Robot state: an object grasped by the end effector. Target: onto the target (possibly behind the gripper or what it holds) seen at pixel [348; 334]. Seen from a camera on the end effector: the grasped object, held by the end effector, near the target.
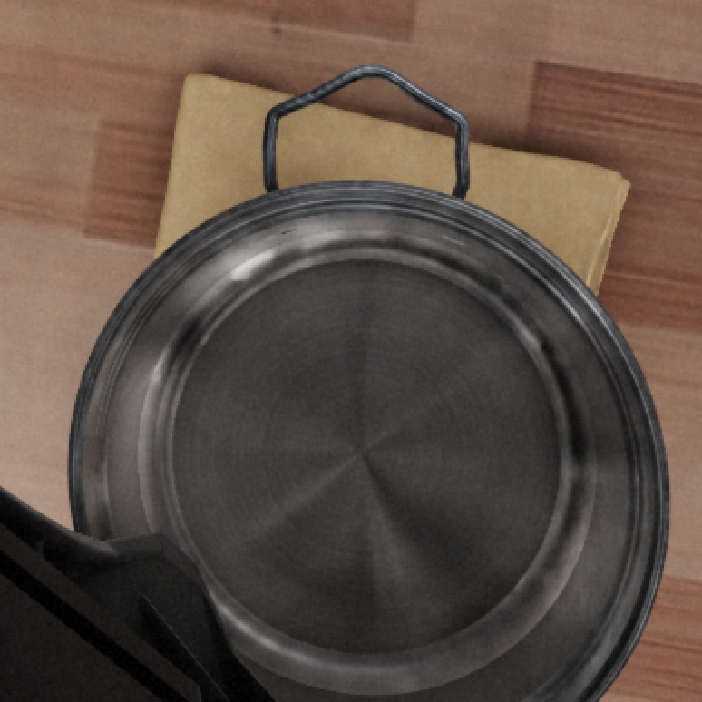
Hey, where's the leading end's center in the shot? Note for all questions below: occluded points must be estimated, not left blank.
(361, 449)

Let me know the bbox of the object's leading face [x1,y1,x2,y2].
[156, 241, 576, 666]

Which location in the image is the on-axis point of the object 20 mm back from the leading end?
(359, 463)

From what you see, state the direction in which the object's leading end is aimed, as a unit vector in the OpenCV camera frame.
[0.10, 0.10, 0.99]

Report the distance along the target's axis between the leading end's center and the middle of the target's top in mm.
Unclear from nearly end-on: probably 35 to 59 mm. A look from the side would settle it.

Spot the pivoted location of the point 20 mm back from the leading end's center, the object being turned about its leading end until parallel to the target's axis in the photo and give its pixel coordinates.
(364, 475)

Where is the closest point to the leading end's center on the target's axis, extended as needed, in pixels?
(351, 354)

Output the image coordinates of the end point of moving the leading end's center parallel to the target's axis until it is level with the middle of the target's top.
(356, 413)

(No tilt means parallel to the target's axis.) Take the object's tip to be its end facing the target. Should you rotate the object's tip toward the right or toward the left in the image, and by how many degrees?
Toward the left, 2.6°

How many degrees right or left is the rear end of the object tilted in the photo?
2.6° left.

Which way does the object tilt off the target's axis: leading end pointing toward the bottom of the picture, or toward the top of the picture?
Down

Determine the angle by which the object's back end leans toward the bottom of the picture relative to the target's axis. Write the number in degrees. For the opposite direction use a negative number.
-5.6

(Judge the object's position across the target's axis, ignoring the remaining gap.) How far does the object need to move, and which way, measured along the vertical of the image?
18.7 mm toward the top

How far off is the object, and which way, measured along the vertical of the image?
18.7 mm toward the bottom
